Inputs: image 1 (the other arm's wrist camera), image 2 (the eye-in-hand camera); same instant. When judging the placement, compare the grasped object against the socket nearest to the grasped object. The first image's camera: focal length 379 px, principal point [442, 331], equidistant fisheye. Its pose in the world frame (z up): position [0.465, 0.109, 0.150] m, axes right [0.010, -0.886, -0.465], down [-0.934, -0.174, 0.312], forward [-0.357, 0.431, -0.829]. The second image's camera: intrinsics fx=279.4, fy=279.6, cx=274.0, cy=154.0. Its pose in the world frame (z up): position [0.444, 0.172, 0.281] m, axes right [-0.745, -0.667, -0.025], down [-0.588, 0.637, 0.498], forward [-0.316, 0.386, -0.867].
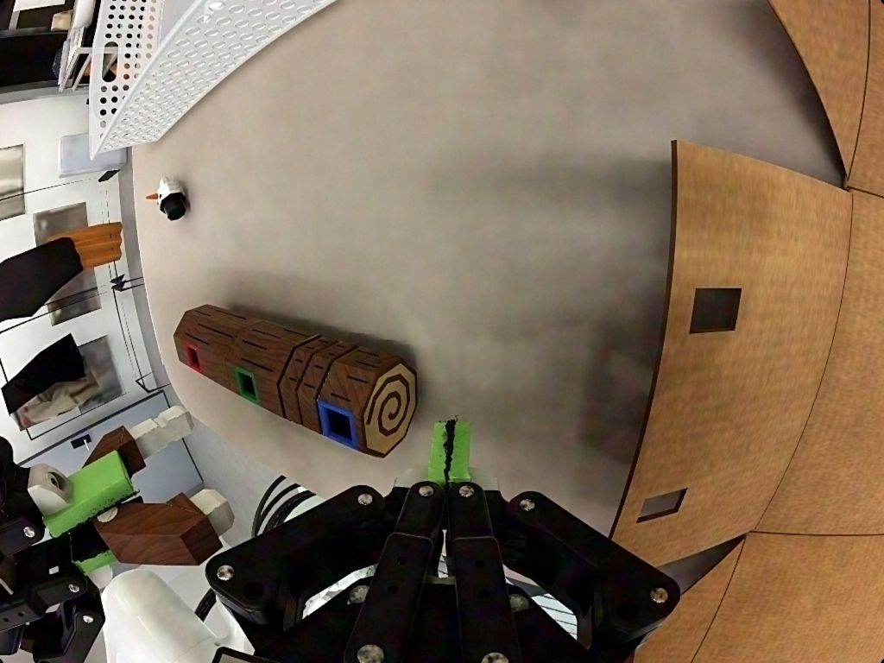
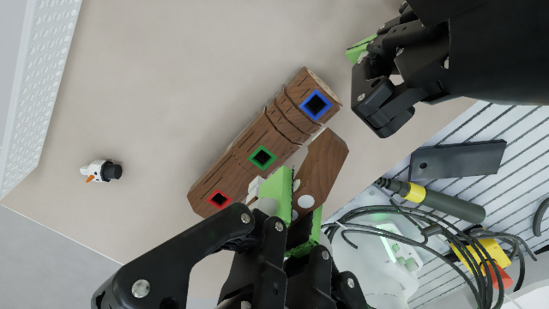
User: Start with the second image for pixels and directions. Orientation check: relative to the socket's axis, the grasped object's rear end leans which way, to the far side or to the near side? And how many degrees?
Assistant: 0°
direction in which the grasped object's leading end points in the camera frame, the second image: [0.02, -0.49, 0.87]
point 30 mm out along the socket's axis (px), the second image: [260, 175]
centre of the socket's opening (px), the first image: [246, 385]
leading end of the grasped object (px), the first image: [188, 416]
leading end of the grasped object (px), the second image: [259, 181]
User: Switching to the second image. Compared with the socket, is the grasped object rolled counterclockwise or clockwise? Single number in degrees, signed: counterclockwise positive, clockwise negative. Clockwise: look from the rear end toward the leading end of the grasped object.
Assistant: +1
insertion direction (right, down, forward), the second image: [0.03, -0.50, 0.87]
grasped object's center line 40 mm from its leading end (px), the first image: [124, 451]
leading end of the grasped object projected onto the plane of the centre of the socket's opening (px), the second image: [262, 156]
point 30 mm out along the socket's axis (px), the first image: [204, 407]
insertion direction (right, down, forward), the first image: [0.46, -0.31, 0.83]
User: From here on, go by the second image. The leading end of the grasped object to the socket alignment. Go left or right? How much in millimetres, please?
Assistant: 0 mm
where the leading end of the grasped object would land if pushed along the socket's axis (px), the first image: [248, 384]
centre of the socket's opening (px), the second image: [262, 158]
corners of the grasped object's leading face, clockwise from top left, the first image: [181, 404], [189, 410], [195, 427], [187, 421]
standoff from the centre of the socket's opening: 41 mm
